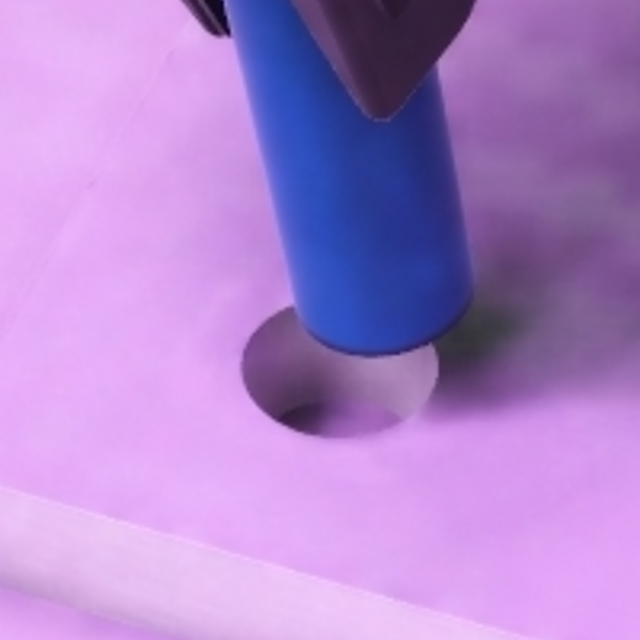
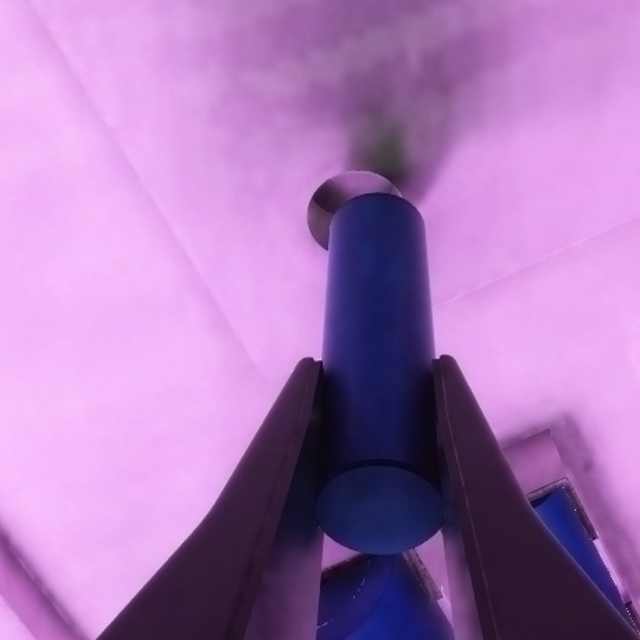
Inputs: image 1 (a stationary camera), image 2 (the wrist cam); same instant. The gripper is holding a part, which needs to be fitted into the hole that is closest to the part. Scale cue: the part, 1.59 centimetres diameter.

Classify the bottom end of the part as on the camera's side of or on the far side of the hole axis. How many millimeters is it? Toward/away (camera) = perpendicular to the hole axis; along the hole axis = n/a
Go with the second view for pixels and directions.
2.3 mm to the camera's side

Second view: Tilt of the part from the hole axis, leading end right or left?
right

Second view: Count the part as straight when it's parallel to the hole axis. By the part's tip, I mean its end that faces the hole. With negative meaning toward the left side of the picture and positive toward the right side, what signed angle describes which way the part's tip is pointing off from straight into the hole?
+6.1°

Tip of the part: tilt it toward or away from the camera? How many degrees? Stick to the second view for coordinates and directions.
Away, 6.4°

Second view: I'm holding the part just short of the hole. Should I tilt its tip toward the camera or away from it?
Away from the camera.
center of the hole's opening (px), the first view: [339, 365]
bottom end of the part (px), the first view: [385, 293]
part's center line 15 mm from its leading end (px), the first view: [360, 171]
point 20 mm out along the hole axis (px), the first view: [340, 202]
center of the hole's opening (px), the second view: [356, 215]
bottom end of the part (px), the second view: [377, 229]
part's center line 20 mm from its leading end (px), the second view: [378, 320]
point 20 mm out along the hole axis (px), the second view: [365, 284]
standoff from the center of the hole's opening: 9.3 mm
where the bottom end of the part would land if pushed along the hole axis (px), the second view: [372, 200]
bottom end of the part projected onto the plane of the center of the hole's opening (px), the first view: [384, 367]

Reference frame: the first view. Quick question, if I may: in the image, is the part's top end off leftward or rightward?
It is off 8.8° leftward.
